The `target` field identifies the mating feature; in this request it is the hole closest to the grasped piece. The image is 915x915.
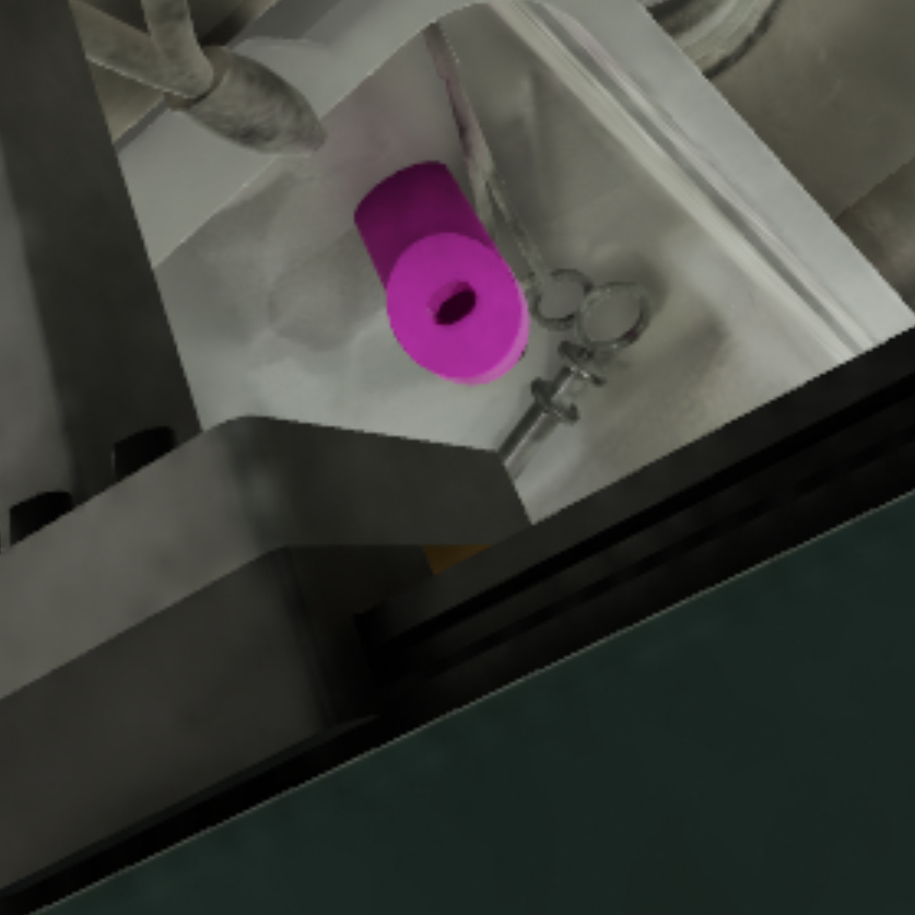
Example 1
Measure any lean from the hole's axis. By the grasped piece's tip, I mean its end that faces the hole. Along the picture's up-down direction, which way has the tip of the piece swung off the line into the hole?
Downward

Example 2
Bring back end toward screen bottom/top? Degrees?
Toward screen bottom, 2°

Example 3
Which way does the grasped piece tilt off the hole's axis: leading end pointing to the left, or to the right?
Right

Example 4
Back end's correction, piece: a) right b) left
a
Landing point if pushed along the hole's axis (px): (449, 278)
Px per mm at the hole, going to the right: 3.7
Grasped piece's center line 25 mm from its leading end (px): (230, 96)
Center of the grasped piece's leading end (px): (310, 140)

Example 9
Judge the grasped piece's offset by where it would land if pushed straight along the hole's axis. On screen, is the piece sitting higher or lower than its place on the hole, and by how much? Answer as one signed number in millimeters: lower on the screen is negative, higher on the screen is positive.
+6.0 mm
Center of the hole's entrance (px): (451, 302)
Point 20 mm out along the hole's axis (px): (438, 291)
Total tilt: 14 degrees
